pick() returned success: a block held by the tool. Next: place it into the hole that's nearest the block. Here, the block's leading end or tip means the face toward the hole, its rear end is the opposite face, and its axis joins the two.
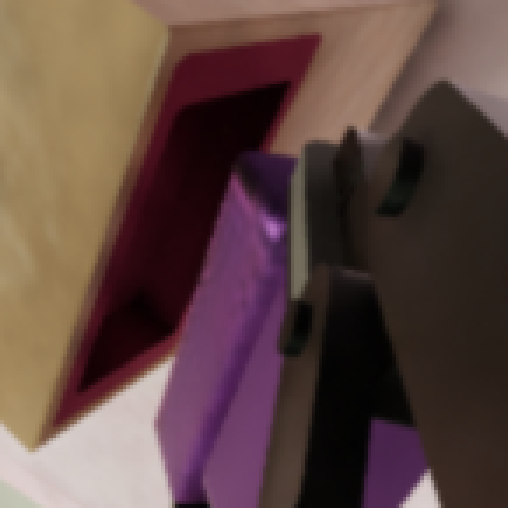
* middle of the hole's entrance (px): (175, 249)
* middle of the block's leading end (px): (269, 315)
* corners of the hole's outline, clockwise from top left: (178, 107), (293, 78), (174, 333), (74, 397)
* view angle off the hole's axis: 68.7 deg
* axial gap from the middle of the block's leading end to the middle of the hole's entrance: 21.0 mm
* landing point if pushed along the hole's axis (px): (185, 247)

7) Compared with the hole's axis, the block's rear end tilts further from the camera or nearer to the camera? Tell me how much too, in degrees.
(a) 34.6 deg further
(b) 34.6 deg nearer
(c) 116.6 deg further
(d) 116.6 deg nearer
b

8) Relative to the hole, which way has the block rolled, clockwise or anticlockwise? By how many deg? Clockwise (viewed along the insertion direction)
anticlockwise, 3.5 deg

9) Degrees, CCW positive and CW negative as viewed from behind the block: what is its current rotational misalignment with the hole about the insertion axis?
3.5°

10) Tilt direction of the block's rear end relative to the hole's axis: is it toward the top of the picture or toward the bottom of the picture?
down

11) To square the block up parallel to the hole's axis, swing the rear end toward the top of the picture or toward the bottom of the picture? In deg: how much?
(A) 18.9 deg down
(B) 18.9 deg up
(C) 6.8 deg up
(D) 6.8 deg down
B

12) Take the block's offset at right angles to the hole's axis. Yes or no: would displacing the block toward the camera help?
Yes

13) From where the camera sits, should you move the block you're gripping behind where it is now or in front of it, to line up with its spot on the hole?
In front
